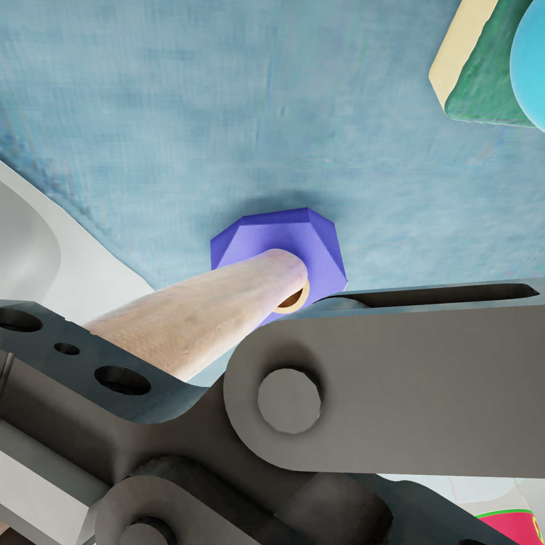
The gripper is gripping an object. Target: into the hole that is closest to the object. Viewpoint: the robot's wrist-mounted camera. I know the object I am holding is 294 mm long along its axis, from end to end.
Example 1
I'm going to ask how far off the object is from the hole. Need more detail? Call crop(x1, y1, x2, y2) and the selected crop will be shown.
crop(210, 170, 380, 340)
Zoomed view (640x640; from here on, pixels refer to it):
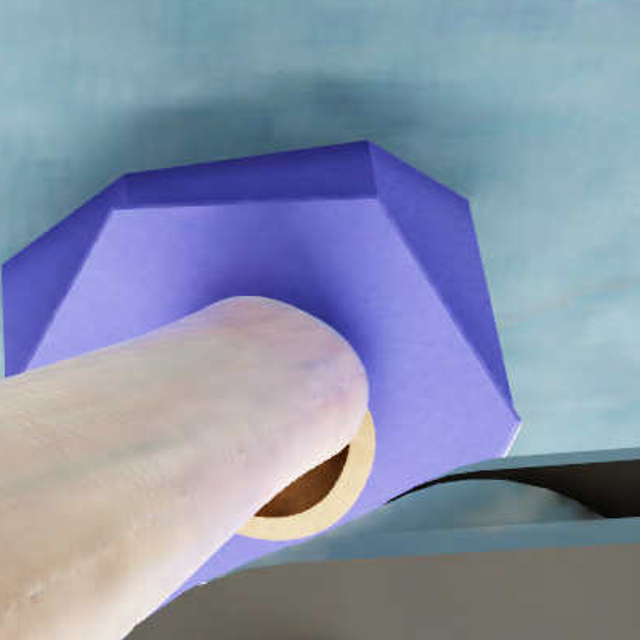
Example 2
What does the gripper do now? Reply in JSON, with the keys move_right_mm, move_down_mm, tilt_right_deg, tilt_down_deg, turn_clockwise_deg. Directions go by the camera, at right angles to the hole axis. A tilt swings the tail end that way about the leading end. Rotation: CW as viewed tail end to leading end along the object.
{"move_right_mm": -3.7, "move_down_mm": 6.9, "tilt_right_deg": 6, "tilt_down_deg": -13, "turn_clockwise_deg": 0}
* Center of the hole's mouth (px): (249, 429)
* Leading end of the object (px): (274, 379)
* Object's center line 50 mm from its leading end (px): (192, 426)
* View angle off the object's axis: 13°
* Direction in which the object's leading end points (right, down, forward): [0.21, -0.11, 0.97]
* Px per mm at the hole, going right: 7.1
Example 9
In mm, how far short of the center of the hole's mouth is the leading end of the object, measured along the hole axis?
Unclear from nearly end-on: roughly 0 to 28 mm. A look from the side would settle it.
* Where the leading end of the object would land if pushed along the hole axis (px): (275, 380)
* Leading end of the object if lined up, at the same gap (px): (247, 428)
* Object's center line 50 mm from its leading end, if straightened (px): (236, 330)
